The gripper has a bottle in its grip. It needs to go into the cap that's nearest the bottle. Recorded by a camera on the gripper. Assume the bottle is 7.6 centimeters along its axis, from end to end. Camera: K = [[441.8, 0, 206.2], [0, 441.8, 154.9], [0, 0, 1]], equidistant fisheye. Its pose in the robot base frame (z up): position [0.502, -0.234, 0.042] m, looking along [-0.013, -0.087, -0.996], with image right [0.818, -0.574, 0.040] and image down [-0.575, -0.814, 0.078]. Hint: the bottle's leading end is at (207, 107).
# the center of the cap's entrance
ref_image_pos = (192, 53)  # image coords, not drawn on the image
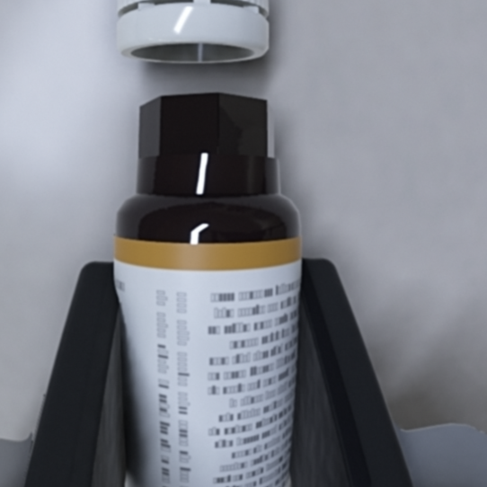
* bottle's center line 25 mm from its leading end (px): (207, 297)
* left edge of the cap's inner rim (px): (130, 54)
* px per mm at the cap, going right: 6.7
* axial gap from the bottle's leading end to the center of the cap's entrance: 8.4 mm
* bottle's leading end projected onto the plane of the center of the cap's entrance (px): (207, 45)
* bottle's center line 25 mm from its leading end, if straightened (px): (207, 288)
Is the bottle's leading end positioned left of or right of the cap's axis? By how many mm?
2.1 mm right
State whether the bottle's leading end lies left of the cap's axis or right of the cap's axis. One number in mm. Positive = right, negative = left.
2.1
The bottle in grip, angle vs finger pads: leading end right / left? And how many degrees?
1 degree left
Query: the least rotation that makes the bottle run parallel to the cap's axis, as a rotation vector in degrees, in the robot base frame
[8, -6, 0]
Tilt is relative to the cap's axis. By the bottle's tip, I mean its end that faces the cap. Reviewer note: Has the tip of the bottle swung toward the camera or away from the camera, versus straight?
The tip has swung 10° away from the camera.
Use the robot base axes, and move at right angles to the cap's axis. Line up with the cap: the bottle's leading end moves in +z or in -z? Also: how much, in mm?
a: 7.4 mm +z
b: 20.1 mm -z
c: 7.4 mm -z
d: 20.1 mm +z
c
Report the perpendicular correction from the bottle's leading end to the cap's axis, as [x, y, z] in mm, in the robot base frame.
[-1.6, 1.1, -7.4]
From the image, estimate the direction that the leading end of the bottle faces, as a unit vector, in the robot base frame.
[0.57, 0.80, -0.18]
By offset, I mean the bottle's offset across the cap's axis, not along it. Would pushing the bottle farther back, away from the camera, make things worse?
No
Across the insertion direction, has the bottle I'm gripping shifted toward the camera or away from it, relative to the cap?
It has shifted toward the camera.
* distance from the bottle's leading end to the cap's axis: 7.7 mm
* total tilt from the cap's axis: 10 degrees
